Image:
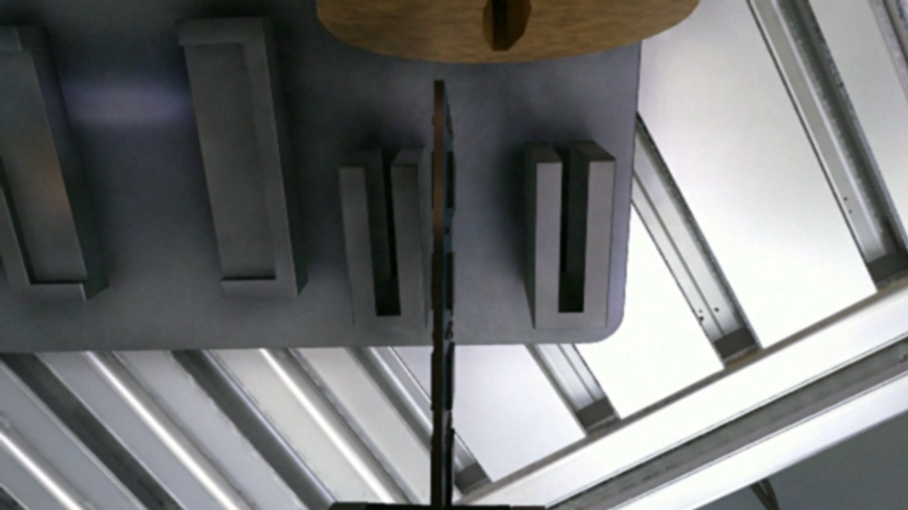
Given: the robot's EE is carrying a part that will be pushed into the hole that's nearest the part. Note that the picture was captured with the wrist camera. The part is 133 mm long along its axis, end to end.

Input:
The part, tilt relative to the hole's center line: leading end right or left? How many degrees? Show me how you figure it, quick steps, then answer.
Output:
Leading end at [444, 105]
50 mm back along its center line: [443, 423]
If it were straight, that would be at [451, 415]
The difference has a component of 7.5 px left
At about 6.19 px/mm, that's 7.5 / 6.19 = 1.2 mm
Its back end leans asin(1.2 / 50) = 1° that way, so its leading end points right
Answer: 1° right
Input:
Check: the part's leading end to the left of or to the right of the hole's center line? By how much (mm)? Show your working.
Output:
Leading end at [444, 105], hole at [505, 23]
Gap along the axis ≈ 10.7 mm
Pushed straight in, it lands at [443, 35]
Its miss has a component of 61.8 px left
Scale that way ≈ 6.69 px/mm
Offset = 61.8 / 6.69 = 9.2 mm
Answer: 9.2 mm left
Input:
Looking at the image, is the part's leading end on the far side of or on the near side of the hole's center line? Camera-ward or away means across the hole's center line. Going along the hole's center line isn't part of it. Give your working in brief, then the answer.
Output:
Leading end at [444, 105], hole at [505, 23]
Gap along the axis ≈ 10.7 mm
Pushed straight in, it lands at [443, 35]
Its miss has a component of 10.2 px to the far side
Scale that way ≈ 1.85 px/mm
Offset = 10.2 / 1.85 = 5.5 mm
Answer: Far side
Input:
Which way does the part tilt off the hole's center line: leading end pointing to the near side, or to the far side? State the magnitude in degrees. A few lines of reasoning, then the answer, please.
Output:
If it were straight, the part would be seen about 82° from end-on
It's seen about 78° from end-on
Its back end leans 82 - 78 = 4° to the near side, so its leading end points to the far side
Answer: 4° to the far side
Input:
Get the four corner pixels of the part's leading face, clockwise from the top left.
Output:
[434, 80], [444, 80], [452, 123], [445, 123]
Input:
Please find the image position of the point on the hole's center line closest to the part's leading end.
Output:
[505, 98]
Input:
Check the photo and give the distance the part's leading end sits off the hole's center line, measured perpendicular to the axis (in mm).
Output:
10.8
